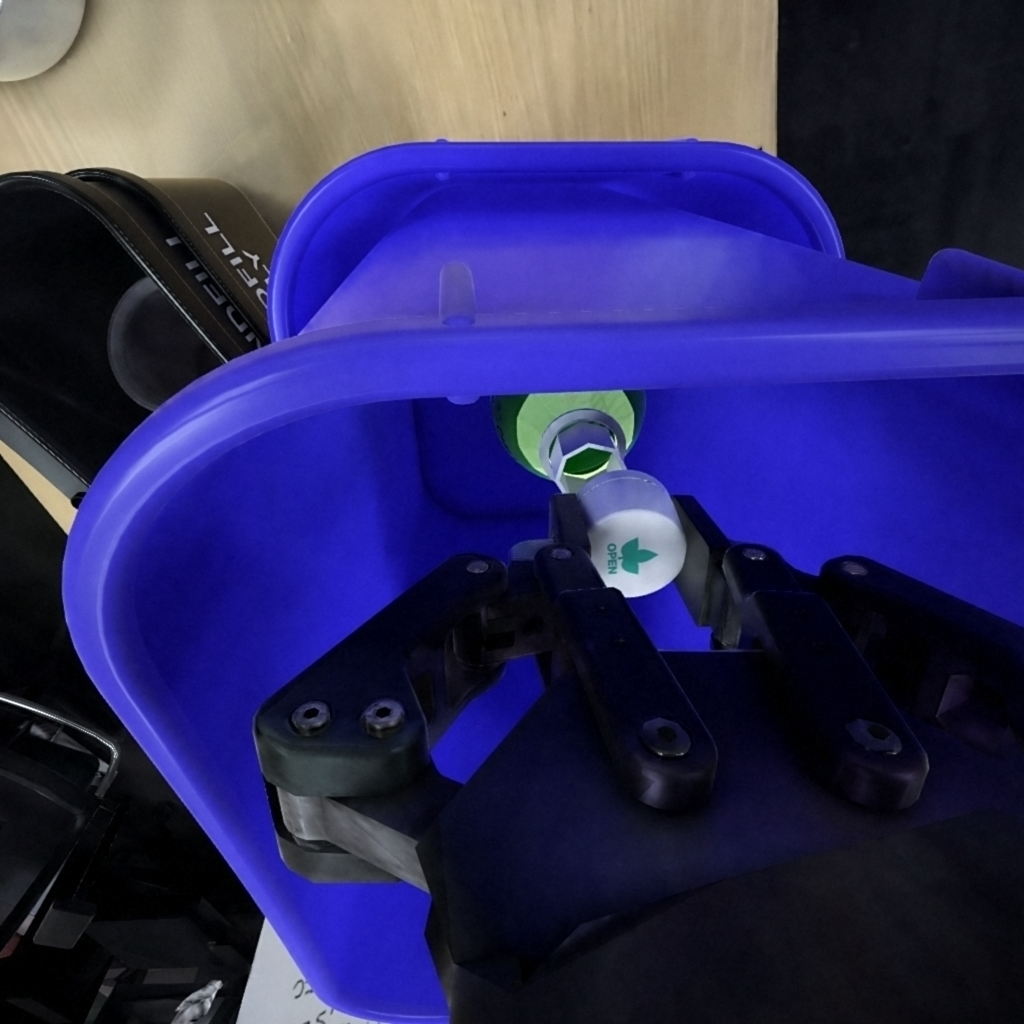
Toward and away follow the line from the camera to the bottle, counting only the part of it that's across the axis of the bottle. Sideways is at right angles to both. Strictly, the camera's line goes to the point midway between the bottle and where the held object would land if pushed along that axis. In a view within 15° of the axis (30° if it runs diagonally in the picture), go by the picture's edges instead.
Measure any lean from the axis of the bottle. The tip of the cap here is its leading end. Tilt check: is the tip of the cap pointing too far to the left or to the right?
right

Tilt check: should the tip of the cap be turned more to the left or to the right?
left

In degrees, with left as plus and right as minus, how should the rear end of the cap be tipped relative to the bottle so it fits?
-3°

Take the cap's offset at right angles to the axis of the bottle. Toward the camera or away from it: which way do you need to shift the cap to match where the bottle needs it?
Away

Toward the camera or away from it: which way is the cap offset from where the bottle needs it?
Toward

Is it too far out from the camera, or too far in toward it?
Too far in toward the camera, 1.8 mm.

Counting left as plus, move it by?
4.9 mm

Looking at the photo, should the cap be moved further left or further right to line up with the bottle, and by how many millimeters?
Further left, 4.9 mm
